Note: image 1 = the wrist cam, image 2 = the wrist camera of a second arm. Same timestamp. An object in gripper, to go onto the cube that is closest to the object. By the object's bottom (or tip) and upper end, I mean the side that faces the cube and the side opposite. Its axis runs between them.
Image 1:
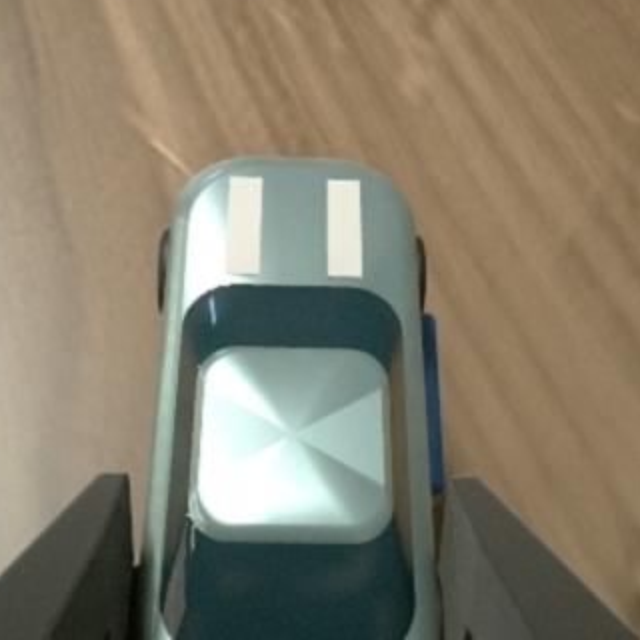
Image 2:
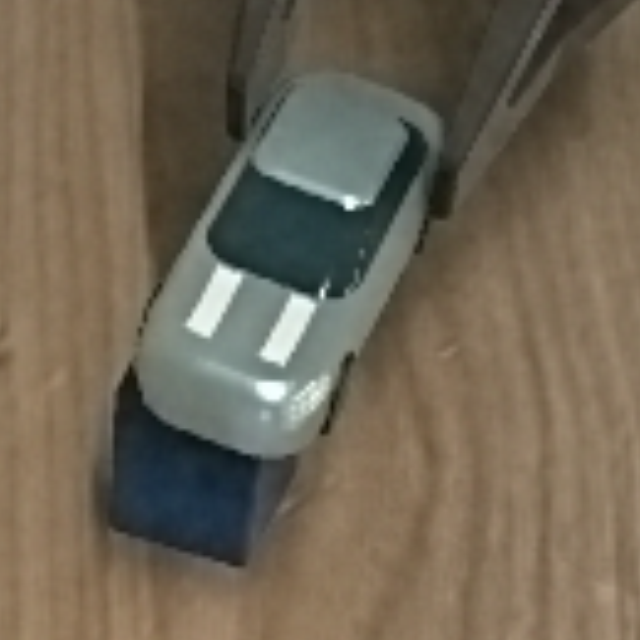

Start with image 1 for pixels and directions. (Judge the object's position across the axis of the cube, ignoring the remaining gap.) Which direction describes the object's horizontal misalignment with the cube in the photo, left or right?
Left
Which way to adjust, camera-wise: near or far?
Far.
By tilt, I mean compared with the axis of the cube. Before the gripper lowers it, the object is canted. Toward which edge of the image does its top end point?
Left
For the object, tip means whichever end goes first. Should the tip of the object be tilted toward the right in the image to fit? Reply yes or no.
no
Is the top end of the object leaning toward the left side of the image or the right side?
Left side
